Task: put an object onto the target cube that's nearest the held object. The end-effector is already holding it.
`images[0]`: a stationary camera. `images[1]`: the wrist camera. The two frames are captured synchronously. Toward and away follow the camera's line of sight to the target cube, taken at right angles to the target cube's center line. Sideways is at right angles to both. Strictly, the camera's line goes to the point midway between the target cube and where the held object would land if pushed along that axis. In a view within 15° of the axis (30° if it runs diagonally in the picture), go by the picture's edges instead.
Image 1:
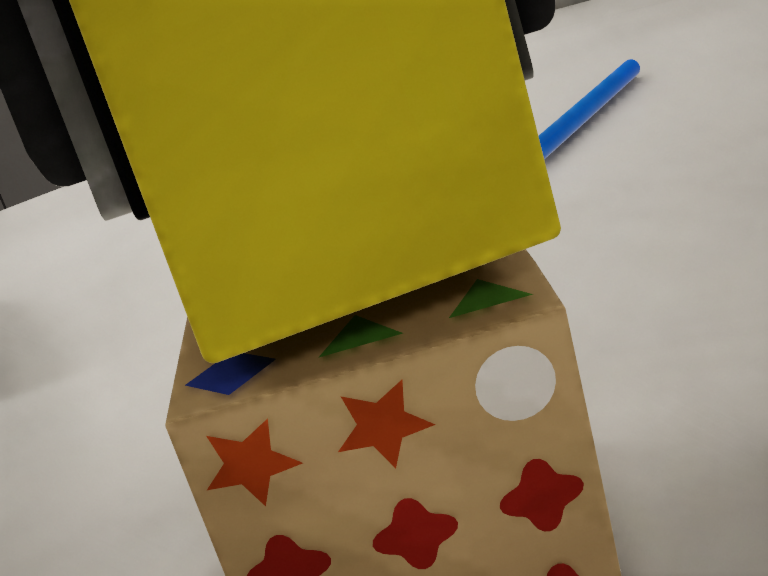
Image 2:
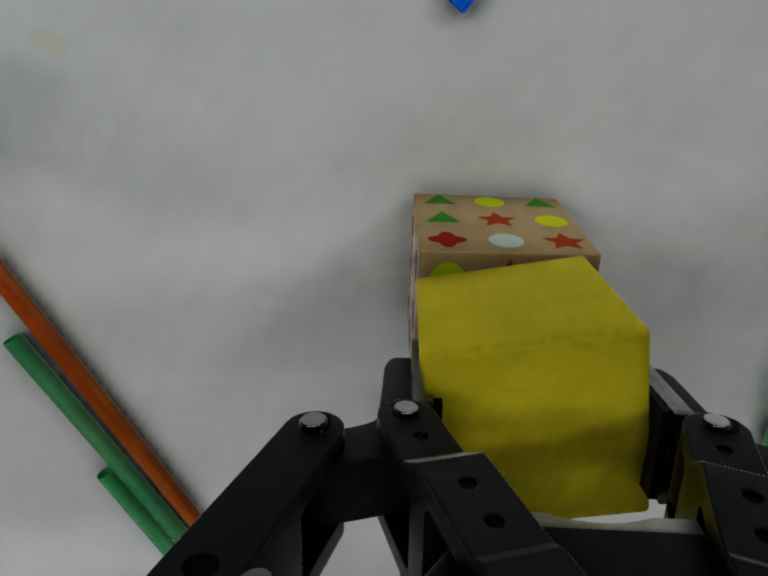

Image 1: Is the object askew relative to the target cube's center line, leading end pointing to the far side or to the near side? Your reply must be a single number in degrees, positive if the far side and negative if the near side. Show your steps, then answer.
Leading end at [350, 263]
30 mm back along its center line: [288, 68]
If it were straight, that would be at [294, 68]
The difference has a component of 3.5 px to the far side
At about 1.14 px/mm, that's 3.5 / 1.14 = 3.1 mm
Its rear end leans asin(3.1 / 30) = 6° that way, so its leading end points to the near side
So: -6
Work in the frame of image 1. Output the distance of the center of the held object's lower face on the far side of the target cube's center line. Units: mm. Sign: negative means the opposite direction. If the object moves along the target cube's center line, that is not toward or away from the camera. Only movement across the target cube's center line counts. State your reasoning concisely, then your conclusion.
Image 1: leading end at [350, 263], target cube at [351, 284]
Image 2: leading end at [505, 340], target cube at [501, 332]
Let g be the gap along the axis, d the offset away from image 1's camera, and s the offset to the right in image 1
s ≈ 0.7 mm
In image 1 it looks 3.1 mm out along the axis: 0.93 g + 0.37 d = 3.1
In image 2 it looks 2.9 mm out along the axis: 0.55 g - 0.79 d + 0.28 s = 2.9
Solving: g = 3.7 mm, d = -0.9 mm
So: -0.9
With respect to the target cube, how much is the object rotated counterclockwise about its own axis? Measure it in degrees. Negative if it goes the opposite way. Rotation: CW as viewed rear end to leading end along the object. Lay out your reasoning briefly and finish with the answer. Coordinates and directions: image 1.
Across its leading end, its midline runs from [193, 319] to [498, 210]
Matched to the target cube, that would run from [193, 311] to [507, 215]
So it's rolled about 11° counterclockwise
So: 11
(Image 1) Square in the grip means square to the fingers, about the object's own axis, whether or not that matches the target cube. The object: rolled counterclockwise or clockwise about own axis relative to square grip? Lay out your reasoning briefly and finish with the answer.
Across its leading end, its midline runs from [193, 319] to [498, 210]
Square in the fingers, that would run from [193, 311] to [507, 215]
So it's rolled about 10° counterclockwise
So: Counterclockwise
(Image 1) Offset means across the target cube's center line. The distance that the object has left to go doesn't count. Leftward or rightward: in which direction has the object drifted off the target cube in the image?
Rightward
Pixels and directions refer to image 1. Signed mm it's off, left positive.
-0.7 mm
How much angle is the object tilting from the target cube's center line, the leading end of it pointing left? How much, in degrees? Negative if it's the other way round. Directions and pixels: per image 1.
-2
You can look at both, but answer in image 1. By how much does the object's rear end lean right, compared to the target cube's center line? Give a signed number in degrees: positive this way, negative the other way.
-2
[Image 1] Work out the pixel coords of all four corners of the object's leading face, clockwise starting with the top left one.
[183, 283], [448, 190], [567, 236], [206, 369]
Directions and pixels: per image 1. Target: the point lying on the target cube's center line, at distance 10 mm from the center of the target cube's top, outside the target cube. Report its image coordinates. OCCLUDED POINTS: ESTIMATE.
[334, 224]
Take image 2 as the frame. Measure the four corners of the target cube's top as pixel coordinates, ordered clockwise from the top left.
[419, 251], [604, 256], [573, 402], [411, 398]
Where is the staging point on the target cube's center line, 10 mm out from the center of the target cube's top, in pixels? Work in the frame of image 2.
[507, 349]
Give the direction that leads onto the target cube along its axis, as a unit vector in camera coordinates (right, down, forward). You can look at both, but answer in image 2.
[0.01, -0.46, 0.89]
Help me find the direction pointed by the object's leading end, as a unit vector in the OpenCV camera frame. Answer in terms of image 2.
[0.04, -0.37, 0.93]
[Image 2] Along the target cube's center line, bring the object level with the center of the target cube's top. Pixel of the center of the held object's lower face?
[503, 334]
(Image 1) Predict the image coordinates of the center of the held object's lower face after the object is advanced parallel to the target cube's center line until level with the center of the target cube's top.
[356, 285]
